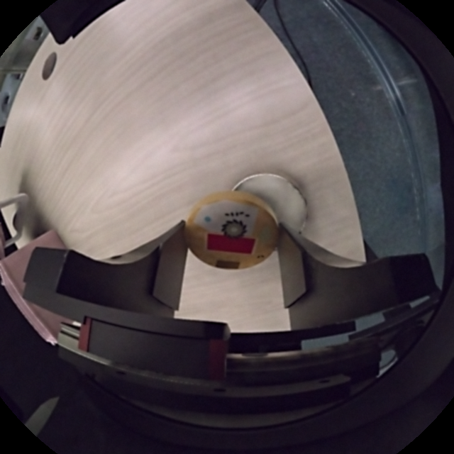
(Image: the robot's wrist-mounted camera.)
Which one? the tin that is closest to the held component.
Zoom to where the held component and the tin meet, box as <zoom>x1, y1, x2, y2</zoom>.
<zoom>120, 140, 350, 370</zoom>
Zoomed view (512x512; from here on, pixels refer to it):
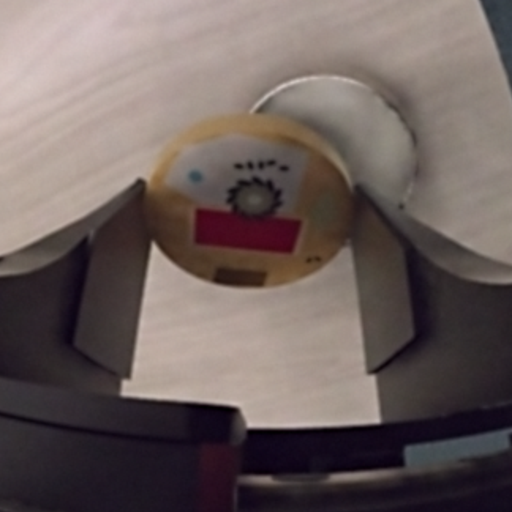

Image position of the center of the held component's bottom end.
(249,204)

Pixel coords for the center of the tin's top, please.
(324,168)

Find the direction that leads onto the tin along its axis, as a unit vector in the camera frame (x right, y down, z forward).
[0.20, -0.41, 0.89]

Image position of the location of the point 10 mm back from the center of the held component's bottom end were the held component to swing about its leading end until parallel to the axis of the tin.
(243,217)

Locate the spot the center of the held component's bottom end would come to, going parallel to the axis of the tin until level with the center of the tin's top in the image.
(255,189)

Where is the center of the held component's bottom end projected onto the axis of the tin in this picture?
(323,182)

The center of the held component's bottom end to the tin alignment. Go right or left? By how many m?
0.0220 m right

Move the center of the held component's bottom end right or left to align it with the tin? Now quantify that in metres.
0.0220 m right

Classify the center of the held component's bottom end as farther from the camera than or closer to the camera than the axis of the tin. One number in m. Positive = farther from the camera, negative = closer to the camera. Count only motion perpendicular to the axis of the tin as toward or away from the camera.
0.0144

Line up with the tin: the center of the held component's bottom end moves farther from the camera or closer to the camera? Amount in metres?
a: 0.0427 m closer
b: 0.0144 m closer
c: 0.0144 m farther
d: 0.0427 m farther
b

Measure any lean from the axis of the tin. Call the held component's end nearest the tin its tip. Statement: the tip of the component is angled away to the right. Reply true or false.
false

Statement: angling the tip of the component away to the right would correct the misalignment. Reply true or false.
true

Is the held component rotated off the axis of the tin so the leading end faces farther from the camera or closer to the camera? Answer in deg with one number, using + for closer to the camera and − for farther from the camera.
12

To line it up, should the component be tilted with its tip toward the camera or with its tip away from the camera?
Tilt it 12° with its tip away from the camera.

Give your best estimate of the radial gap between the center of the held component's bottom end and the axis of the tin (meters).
0.0263
